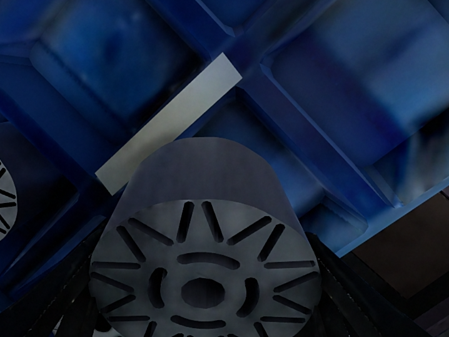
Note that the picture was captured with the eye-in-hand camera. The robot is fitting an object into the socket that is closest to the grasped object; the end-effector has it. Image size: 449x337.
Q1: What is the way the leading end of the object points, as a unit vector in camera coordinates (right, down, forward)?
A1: [0.03, -0.36, 0.93]

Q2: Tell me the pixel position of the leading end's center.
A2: (204, 207)

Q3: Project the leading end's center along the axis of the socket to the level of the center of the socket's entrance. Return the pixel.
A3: (208, 187)

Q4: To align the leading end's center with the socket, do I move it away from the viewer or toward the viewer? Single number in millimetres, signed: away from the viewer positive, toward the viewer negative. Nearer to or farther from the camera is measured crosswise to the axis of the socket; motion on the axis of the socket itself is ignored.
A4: 14

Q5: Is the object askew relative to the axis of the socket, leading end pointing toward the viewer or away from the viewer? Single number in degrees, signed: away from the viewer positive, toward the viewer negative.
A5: -11

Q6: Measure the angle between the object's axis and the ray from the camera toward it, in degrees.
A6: 40°

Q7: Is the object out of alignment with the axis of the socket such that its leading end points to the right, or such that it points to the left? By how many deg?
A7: Left, 5°

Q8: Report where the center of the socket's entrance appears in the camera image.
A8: (235, 211)

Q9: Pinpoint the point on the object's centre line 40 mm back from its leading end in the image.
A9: (203, 291)

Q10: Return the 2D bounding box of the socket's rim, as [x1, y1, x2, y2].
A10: [112, 80, 374, 320]

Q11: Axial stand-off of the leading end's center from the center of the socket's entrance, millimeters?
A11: 23 mm
